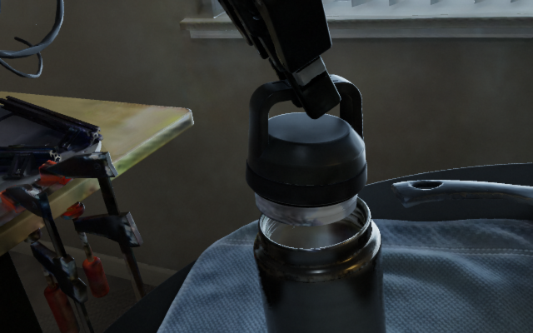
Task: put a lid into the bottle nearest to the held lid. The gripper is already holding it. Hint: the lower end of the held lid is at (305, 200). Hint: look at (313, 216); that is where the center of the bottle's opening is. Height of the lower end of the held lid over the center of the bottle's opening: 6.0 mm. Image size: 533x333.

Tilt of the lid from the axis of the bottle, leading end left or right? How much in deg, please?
Left, 6.6 degrees

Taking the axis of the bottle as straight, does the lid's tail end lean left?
No

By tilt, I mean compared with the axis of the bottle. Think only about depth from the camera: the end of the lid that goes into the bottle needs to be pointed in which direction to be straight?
Away from the camera

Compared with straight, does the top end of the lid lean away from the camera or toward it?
away

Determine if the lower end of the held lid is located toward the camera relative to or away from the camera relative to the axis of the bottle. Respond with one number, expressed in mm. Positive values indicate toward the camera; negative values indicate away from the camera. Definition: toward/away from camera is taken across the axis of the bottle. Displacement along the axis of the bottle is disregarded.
-12

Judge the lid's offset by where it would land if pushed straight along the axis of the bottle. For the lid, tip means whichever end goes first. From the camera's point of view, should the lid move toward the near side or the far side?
Toward the near side.

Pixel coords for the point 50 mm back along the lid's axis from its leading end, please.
(306, 130)

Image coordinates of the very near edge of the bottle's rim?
(317, 248)

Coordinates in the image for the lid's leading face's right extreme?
(356, 199)

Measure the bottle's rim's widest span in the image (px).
107 px

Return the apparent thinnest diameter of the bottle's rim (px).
59 px

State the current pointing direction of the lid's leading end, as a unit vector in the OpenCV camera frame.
[0.02, 0.90, 0.43]

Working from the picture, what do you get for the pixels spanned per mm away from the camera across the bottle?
0.8

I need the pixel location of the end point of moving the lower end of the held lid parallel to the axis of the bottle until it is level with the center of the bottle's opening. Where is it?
(306, 207)

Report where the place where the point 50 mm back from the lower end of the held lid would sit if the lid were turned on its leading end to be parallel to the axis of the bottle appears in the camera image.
(297, 132)

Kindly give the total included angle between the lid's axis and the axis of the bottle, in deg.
7.0 degrees
